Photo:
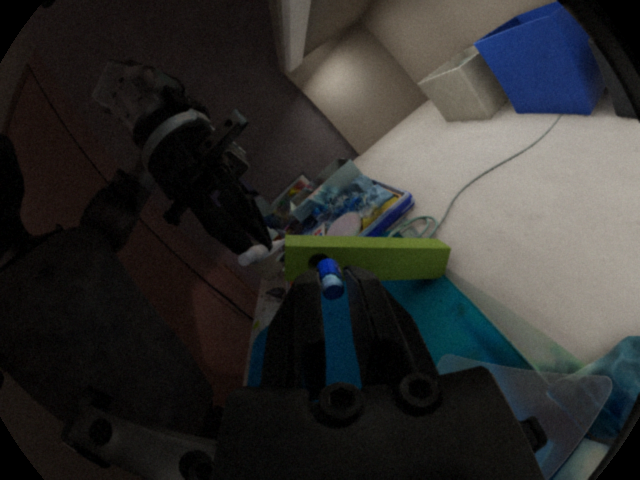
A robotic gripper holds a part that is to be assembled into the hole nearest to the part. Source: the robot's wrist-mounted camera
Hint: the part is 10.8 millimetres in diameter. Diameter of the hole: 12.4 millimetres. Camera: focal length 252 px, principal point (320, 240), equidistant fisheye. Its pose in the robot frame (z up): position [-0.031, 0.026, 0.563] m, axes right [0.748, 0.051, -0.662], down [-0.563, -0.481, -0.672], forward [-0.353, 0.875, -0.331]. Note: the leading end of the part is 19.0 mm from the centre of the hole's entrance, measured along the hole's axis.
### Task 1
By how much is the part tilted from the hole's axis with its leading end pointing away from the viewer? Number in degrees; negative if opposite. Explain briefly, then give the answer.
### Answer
If it were straight, the part would be seen about 28° from end-on
It's seen about 31° from end-on
Its back end leans 31 - 28 = 3° away from the viewer, so its leading end points toward the viewer
Answer: -3
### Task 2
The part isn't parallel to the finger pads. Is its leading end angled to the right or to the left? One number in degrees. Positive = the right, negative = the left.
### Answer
-3
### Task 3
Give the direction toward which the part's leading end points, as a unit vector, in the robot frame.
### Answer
[-0.17, 0.99, 0.04]
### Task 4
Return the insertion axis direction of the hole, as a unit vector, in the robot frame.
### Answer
[-0.22, 0.98, 0.00]
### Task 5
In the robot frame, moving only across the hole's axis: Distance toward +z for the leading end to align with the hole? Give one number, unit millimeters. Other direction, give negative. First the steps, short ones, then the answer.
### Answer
Move to the right ≈ -3.5 mm, along [0.87, 0.19, -0.46]
Move away from the viewer ≈ 6.2 mm, along [-0.45, -0.10, -0.89]
z: -3.5 × -0.46 + 6.2 × -0.89 = -3.9 mm
Answer: -3.9
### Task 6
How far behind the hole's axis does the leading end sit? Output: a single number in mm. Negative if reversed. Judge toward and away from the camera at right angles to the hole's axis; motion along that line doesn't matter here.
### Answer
-6.2
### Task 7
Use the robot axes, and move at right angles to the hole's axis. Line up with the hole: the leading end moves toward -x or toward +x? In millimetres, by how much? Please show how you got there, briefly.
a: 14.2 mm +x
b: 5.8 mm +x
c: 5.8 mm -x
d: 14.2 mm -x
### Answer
Move to the right ≈ -3.5 mm, along [0.87, 0.19, -0.46]
Move away from the viewer ≈ 6.2 mm, along [-0.45, -0.10, -0.89]
x: -3.5 × 0.87 + 6.2 × -0.45 = -5.8 mm
Answer: c
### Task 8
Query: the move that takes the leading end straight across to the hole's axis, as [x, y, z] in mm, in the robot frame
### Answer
[-5.8, -1.3, -4.0]
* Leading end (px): (327, 268)
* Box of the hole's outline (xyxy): [307, 253, 330, 274]
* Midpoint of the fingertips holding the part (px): (331, 271)
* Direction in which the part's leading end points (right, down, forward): [-0.10, -0.41, 0.91]
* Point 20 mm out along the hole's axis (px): (324, 282)
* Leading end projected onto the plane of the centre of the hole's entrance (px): (322, 252)
